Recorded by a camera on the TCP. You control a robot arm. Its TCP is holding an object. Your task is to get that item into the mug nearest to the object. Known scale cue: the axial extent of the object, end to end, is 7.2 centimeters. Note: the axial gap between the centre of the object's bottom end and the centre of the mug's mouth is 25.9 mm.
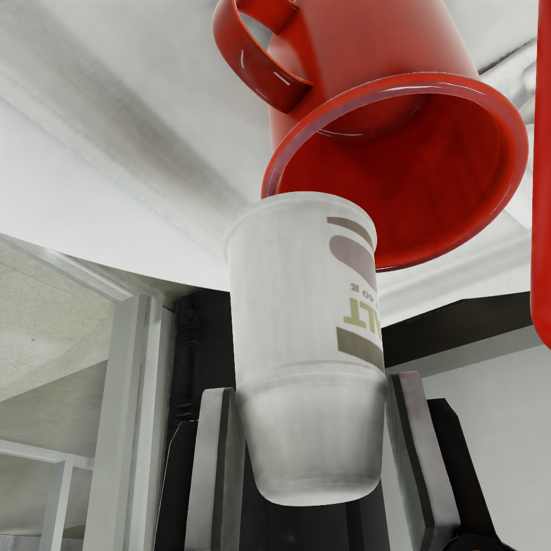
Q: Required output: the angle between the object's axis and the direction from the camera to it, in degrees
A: 53

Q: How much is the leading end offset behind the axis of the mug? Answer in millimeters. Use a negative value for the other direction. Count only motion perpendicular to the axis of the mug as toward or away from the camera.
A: -18

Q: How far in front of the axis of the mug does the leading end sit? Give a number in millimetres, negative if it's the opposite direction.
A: 18

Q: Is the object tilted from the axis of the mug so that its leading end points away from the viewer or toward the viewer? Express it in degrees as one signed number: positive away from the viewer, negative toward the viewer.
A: -1

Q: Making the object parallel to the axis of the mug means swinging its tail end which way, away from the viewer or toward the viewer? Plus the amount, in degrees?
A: 1° toward

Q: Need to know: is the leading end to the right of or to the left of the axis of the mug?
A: left

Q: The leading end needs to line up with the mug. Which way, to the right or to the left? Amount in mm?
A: 32 mm right

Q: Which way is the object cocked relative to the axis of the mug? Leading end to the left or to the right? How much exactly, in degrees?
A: 1° right

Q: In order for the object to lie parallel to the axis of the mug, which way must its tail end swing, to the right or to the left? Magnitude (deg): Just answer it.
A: 1° right

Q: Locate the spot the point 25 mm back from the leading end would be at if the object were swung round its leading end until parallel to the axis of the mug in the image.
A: (307,315)

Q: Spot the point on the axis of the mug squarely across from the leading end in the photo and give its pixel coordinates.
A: (408,258)

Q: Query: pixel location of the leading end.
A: (299,243)

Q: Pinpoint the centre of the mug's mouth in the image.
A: (394,199)

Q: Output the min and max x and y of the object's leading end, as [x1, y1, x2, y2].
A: [223, 190, 375, 284]

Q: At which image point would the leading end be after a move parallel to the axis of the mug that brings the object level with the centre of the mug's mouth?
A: (293,181)
